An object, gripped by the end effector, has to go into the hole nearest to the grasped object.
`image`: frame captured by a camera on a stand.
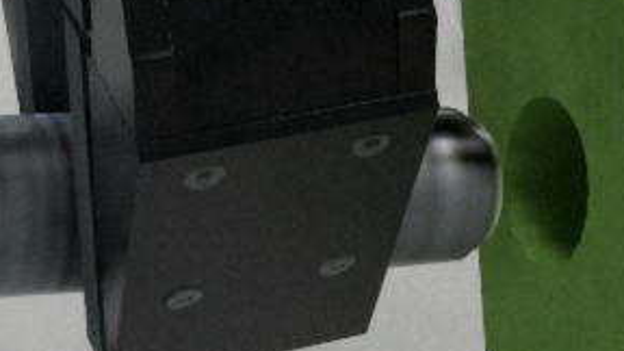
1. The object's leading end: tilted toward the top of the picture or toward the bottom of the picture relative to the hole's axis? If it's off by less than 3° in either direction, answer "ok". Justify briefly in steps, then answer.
Leading end at (474, 182)
30 mm back along its center line: (212, 196)
If it were straight, that would be at (211, 194)
The difference has a component of 1.4 px toward the bottom of the picture
At about 9.85 px/mm, that's 1.4 / 9.85 = 0.1 mm
Its tail end leans asin(0.1 / 30) = 0° that way
Final answer: ok

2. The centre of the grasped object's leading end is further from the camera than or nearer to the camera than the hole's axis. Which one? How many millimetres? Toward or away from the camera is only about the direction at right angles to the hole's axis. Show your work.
Leading end at (474, 182), hole at (545, 182)
Gap along the axis ≈ 7.1 mm
Pushed straight in, it lands at (531, 180)
Its miss has a component of 13.6 px further from the camera
Scale that way ≈ 4.35 px/mm
Offset = 13.6 / 4.35 = 3.1 mm
Final answer: Further, 3.1 mm

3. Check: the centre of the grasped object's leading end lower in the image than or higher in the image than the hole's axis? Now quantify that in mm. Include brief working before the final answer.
Leading end at (474, 182), hole at (545, 182)
Gap along the axis ≈ 7.1 mm
Pushed straight in, it lands at (531, 180)
Its miss has a component of 3.0 px toward the top of the picture
Scale that way ≈ 9.12 px/mm
Offset = 3.0 / 9.12 = 0.3 mm
Final answer: Higher, 0.3 mm
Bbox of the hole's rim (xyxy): [504, 96, 588, 269]
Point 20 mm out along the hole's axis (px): (377, 190)
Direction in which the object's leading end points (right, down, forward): [0.87, -0.02, 0.49]
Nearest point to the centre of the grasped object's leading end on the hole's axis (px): (487, 185)
